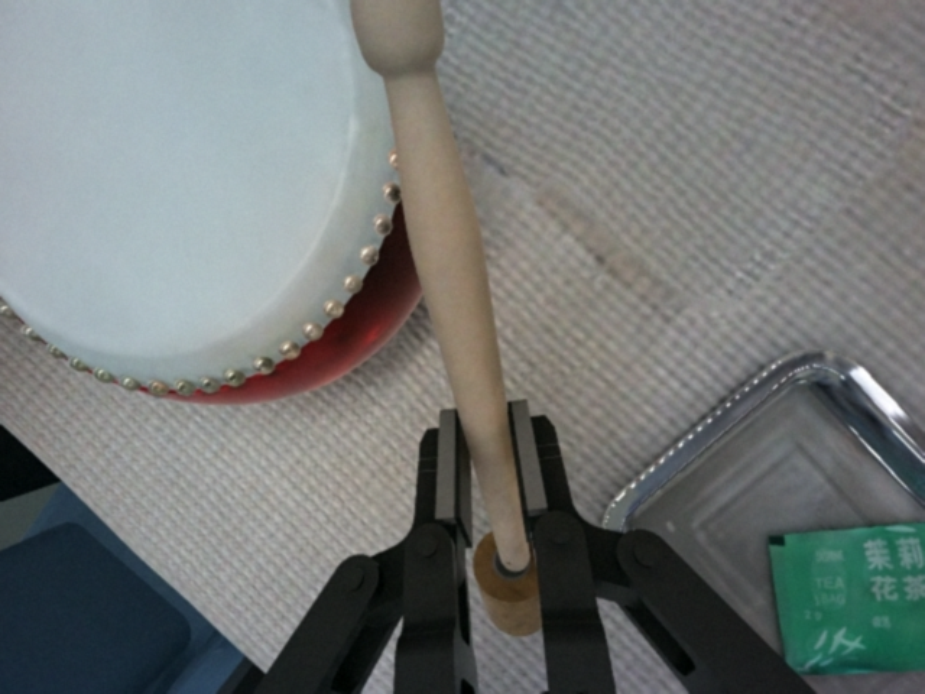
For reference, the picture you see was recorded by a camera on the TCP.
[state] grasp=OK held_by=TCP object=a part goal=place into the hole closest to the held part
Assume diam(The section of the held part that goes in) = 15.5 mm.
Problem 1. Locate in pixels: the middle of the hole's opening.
(511, 561)
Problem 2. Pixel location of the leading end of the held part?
(515, 556)
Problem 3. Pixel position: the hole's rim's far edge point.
(508, 545)
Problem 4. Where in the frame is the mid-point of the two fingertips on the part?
(488, 437)
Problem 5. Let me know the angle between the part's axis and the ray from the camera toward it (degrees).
19 deg
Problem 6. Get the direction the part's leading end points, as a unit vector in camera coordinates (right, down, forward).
[0.17, 0.71, 0.68]
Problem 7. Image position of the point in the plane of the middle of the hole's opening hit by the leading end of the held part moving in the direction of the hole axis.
(515, 560)
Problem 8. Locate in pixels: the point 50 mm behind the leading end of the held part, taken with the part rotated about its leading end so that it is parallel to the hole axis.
(504, 500)
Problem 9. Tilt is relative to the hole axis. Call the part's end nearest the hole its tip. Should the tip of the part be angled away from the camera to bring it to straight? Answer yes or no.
no
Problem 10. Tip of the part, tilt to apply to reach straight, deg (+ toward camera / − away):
9°
